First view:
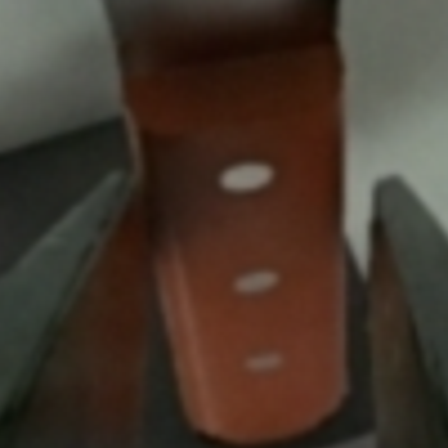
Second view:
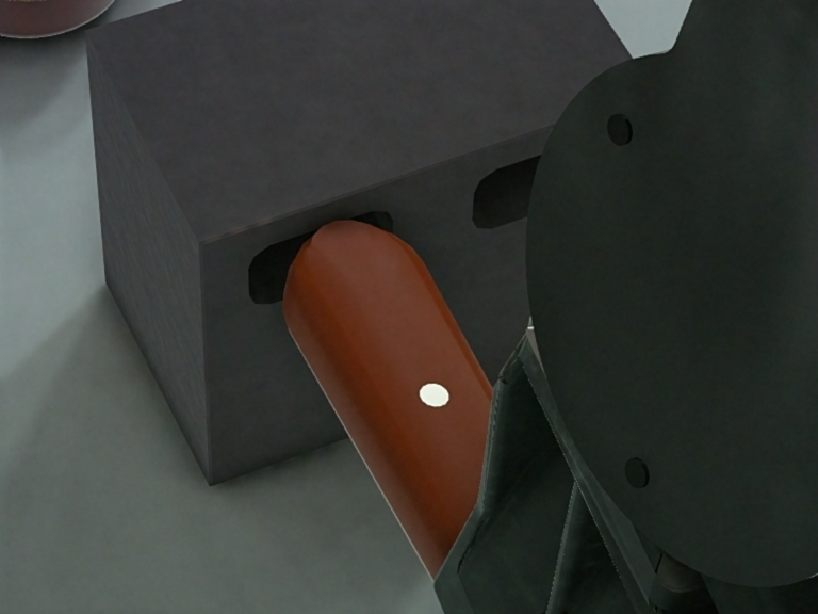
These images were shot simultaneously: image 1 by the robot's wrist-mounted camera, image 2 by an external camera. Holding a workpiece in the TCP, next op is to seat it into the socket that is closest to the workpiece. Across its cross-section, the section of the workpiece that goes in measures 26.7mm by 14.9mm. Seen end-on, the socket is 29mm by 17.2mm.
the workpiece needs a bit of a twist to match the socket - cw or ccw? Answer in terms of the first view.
ccw
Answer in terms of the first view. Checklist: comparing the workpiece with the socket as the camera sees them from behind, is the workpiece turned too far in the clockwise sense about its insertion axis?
Yes
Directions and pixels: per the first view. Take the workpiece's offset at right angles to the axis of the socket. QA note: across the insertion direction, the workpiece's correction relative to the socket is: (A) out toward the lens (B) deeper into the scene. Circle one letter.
B
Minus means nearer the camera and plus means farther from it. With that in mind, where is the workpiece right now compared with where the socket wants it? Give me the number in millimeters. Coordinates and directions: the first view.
-3.6 mm
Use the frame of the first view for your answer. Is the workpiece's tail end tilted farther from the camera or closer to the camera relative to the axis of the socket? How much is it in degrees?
farther, 1 degree
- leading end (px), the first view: (263, 399)
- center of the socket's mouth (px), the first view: (263, 381)
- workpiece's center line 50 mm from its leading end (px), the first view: (253, 295)
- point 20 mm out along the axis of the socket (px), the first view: (260, 345)
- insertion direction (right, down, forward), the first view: [-0.02, 0.47, 0.88]
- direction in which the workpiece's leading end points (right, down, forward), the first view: [-0.02, 0.48, 0.88]
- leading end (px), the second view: (329, 248)
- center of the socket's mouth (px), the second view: (321, 257)
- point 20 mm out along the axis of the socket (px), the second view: (365, 336)
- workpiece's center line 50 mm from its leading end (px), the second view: (443, 453)
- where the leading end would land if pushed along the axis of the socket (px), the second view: (326, 244)
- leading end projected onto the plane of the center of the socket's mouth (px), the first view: (263, 401)
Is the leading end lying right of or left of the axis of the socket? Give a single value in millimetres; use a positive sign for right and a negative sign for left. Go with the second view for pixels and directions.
2.2
